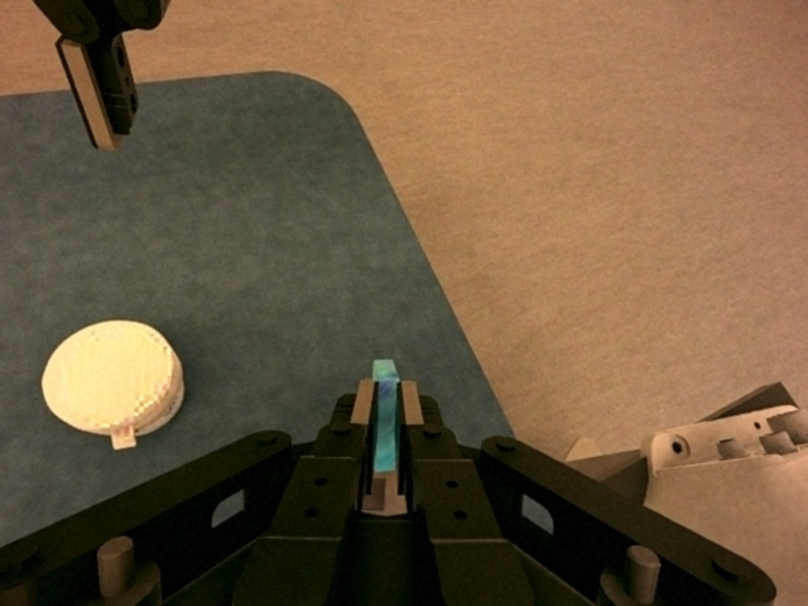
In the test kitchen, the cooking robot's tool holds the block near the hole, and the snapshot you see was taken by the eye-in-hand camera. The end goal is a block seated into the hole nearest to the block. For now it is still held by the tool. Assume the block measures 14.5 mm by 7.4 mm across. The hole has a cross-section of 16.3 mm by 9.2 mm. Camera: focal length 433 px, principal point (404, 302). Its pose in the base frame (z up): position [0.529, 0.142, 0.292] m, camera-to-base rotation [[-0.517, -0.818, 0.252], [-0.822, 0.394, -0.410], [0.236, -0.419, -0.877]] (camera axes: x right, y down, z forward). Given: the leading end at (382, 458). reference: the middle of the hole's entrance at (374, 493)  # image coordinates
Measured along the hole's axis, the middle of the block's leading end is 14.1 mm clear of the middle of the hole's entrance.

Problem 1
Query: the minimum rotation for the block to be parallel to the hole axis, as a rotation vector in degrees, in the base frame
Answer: [0, -1, -1]

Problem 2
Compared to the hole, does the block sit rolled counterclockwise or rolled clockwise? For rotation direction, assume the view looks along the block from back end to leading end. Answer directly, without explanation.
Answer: counterclockwise

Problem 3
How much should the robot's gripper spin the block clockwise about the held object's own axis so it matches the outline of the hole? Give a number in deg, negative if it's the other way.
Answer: 10

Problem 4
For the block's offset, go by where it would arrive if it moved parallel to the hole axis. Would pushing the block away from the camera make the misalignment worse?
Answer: Yes

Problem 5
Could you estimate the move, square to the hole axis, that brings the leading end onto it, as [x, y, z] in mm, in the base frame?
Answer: [-1.6, 4.2, 2.8]

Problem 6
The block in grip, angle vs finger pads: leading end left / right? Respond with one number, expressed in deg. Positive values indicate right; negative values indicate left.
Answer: 0

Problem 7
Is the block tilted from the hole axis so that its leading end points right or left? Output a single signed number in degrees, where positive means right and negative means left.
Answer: 1

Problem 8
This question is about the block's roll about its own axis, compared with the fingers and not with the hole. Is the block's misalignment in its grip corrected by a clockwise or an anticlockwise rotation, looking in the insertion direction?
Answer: Clockwise

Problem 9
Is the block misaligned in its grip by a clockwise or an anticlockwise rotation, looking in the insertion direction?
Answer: Anticlockwise

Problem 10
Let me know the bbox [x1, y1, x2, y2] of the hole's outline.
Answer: [362, 477, 386, 510]

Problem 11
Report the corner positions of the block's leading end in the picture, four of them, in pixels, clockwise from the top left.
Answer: (370, 447), (387, 445), (394, 470), (375, 472)

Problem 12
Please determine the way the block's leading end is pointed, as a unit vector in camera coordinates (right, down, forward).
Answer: [-0.05, 0.92, 0.39]

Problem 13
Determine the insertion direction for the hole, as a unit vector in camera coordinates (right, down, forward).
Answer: [-0.08, 0.91, 0.40]

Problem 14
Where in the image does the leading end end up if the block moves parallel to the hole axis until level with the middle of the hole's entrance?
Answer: (380, 484)

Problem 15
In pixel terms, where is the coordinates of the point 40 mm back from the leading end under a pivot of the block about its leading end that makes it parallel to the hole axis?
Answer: (388, 374)
